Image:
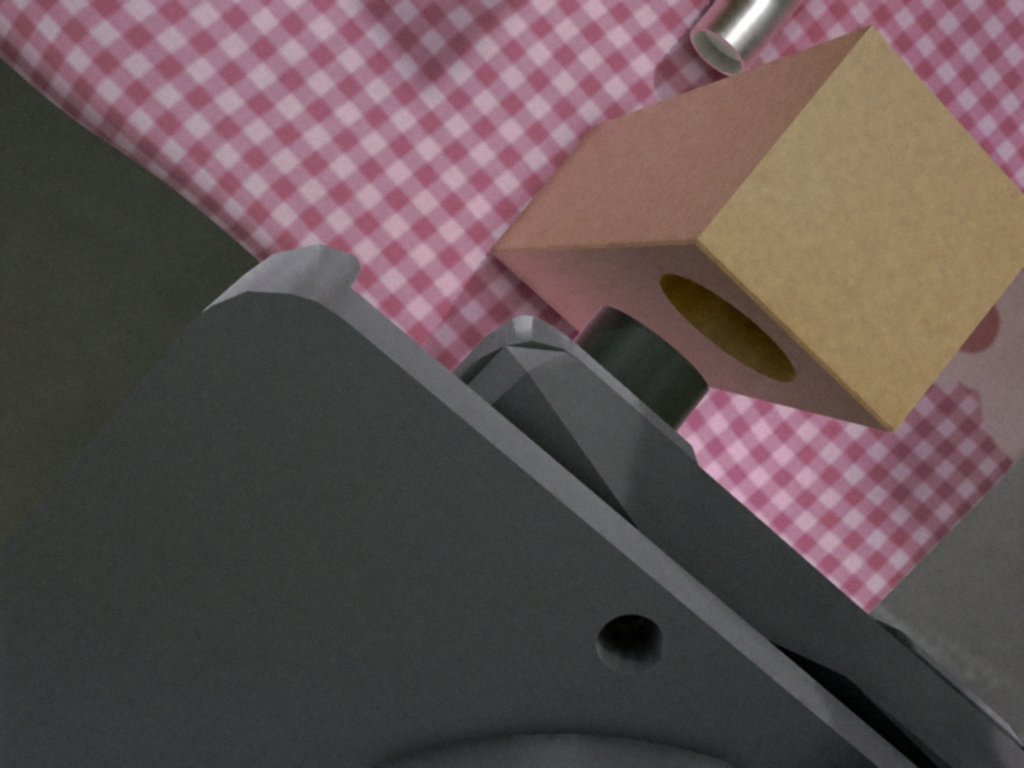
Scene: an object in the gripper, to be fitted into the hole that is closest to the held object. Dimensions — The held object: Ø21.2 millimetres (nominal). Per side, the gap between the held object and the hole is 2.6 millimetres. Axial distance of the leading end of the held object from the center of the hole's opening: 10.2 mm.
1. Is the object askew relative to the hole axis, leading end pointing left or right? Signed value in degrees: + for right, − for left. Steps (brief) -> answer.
Leading end at x=653, y=349
10 mm back along its center line: x=613, y=399
If it were straight, that would be at x=613, y=399
The difference has a component of 0.4 px right
At about 6.5 px/mm, that's 0.4 / 6.5 = 0.1 mm
Its back end leans asin(0.1 / 10) = 1° that way, so its leading end points left
=> -1

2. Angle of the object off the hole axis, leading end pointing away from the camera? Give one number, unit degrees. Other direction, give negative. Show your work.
Leading end at x=653, y=349
10 mm back along its center line: x=613, y=399
If it were straight, that would be at x=613, y=399
The difference has a component of 0.1 px closer to the camera
At about 0.87 px/mm, that's 0.1 / 0.87 = 0.1 mm
Its back end leans asin(0.1 / 10) = 1° that way, so its leading end points farther from the camera
=> 1

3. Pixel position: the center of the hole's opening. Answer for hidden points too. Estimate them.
x=726, y=328

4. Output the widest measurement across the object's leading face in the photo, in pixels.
137 px

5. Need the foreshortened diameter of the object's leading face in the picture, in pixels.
27 px

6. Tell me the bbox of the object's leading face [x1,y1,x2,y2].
[600, 305, 708, 392]

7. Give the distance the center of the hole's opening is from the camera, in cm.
17.7 cm

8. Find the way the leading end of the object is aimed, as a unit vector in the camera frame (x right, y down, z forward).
[0.63, -0.77, 0.09]

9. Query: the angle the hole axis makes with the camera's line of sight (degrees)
76°

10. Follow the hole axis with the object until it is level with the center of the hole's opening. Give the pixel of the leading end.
x=694, y=299
